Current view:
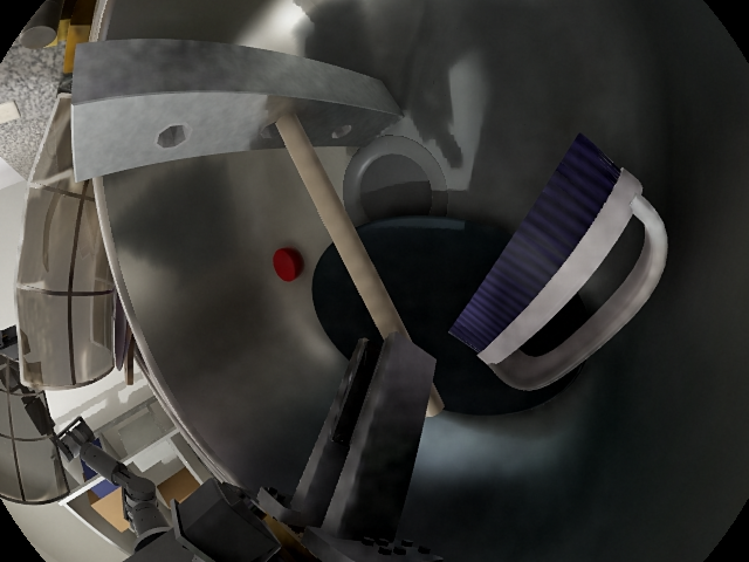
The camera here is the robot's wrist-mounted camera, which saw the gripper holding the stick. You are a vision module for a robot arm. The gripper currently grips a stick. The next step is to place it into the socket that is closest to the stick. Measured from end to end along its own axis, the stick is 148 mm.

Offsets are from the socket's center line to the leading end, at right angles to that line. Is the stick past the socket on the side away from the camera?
No
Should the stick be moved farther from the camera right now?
Yes
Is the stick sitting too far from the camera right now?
No
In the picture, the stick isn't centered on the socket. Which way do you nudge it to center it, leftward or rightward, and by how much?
Leftward, 7.1 mm
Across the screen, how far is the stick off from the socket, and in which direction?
7.1 mm to the right
